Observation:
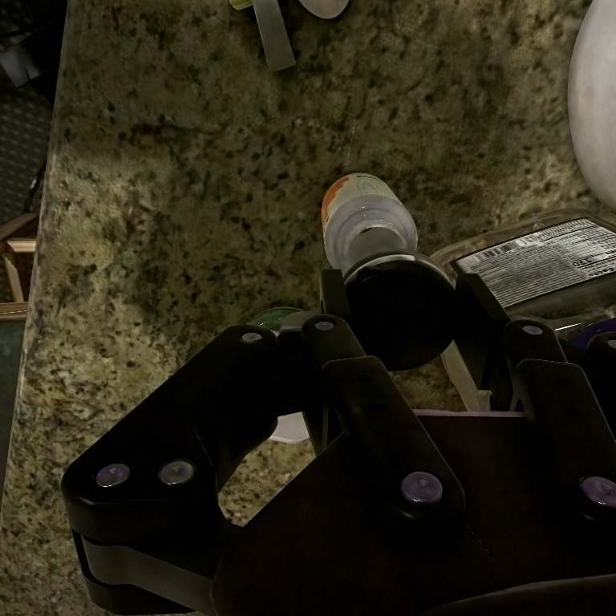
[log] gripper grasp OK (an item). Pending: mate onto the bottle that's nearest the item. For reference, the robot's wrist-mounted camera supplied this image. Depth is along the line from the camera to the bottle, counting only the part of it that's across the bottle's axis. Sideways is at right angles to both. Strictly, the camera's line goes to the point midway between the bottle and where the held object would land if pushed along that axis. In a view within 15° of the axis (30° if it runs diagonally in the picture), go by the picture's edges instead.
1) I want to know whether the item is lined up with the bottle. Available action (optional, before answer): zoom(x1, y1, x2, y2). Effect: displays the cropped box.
zoom(230, 140, 500, 410)
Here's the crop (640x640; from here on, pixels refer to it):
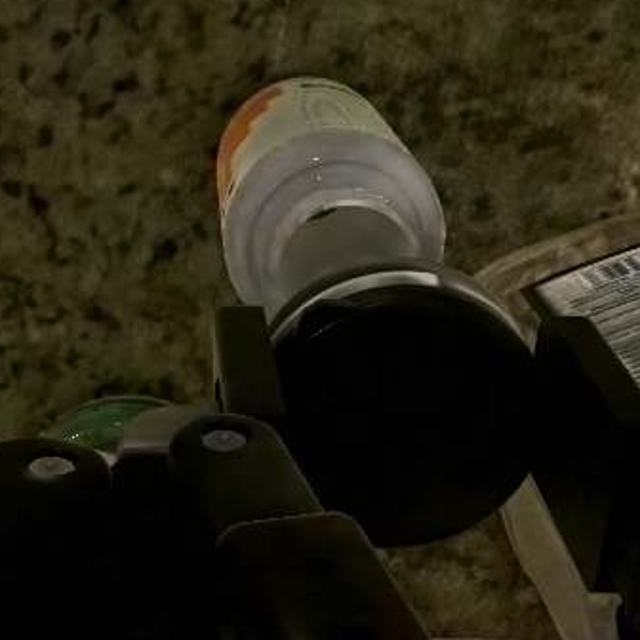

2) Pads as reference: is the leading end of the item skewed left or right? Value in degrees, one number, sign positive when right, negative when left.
+1

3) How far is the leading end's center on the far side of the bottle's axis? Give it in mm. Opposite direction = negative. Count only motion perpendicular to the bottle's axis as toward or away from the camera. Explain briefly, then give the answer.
Leading end at (386, 384), bottle at (346, 274)
Gap along the axis ≈ 78.0 mm
Pushed straight on, it lands at (328, 235)
Its miss has a component of 42.6 px to the near side
Scale that way ≈ 4.6 px/mm
Offset = 42.6 / 4.6 = 9.3 mm
Answer: -9.3

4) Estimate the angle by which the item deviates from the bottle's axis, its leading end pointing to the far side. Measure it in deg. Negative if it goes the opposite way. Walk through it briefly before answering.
If it were straight, the item would be seen about 25° from end-on
It's seen about 29° from end-on
Its back end leans 29 - 25 = 4° to the far side, so its leading end points to the near side
Answer: -4

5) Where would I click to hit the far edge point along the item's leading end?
(429, 491)

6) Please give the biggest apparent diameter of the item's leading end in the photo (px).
279 px

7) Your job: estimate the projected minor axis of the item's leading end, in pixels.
241 px

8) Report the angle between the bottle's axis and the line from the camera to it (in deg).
19 degrees

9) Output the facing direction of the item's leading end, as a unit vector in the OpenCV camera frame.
[0.02, -0.47, 0.88]

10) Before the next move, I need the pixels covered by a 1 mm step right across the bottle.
4.9
